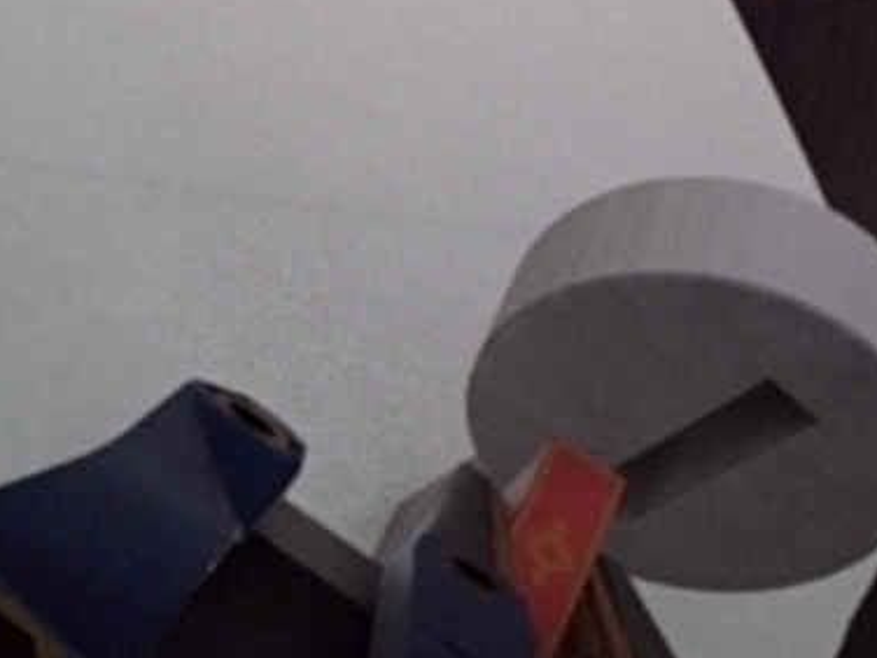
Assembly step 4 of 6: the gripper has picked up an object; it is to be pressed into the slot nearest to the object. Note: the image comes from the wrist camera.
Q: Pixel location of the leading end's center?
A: (509, 541)

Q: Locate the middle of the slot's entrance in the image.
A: (691, 458)

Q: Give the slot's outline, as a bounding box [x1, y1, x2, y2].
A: [575, 376, 820, 524]

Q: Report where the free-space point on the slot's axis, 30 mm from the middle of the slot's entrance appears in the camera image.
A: (651, 611)

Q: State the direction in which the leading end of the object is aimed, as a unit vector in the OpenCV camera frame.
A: [0.38, -0.43, 0.82]

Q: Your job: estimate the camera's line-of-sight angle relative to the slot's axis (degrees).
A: 49°

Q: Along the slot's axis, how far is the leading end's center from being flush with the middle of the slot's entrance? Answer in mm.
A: 34.1 mm

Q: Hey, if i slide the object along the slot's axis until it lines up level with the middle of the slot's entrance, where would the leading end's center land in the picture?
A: (574, 367)

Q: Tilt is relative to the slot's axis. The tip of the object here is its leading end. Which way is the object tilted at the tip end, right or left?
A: Right

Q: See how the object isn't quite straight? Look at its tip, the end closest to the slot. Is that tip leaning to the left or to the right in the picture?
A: Right

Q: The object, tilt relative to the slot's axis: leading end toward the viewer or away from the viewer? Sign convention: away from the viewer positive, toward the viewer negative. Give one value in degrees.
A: 5

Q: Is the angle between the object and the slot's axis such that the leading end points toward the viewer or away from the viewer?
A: away

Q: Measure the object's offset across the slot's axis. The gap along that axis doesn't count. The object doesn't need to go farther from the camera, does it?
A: Yes, it does.

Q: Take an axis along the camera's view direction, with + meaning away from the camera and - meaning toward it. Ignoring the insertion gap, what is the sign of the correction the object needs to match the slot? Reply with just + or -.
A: +

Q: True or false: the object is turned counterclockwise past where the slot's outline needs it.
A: True

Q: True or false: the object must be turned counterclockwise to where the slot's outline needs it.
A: False
